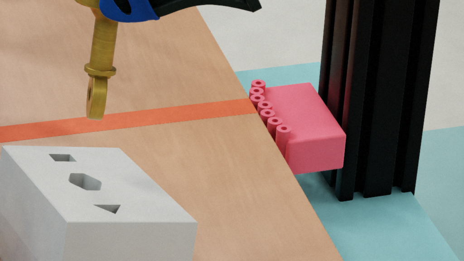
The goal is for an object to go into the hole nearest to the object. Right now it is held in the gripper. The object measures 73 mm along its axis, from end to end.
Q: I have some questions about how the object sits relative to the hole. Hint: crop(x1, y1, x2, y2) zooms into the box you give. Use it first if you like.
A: crop(0, 30, 230, 260)
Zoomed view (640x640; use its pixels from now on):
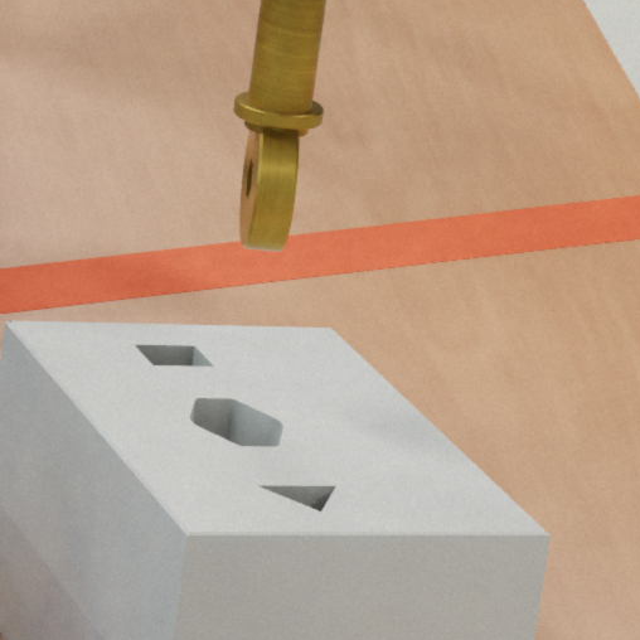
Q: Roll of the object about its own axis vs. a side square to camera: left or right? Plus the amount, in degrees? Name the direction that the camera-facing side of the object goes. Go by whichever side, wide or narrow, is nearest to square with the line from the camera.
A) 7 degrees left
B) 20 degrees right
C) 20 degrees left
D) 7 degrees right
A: D
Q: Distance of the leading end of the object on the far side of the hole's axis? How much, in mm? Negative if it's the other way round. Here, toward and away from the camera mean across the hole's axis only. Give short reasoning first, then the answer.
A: Leading end at (260, 246), hole at (236, 422)
Gap along the axis ≈ 34.2 mm
Pushed straight in, it lands at (238, 405)
Its miss has a component of 16.3 px away from the camera
Scale that way ≈ 1.52 px/mm
Offset = 16.3 / 1.52 = 10.7 mm
So: 10.7
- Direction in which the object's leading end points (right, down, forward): [-0.15, 0.95, 0.28]
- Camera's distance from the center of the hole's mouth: 88.5 cm
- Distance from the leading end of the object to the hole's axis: 10.7 mm
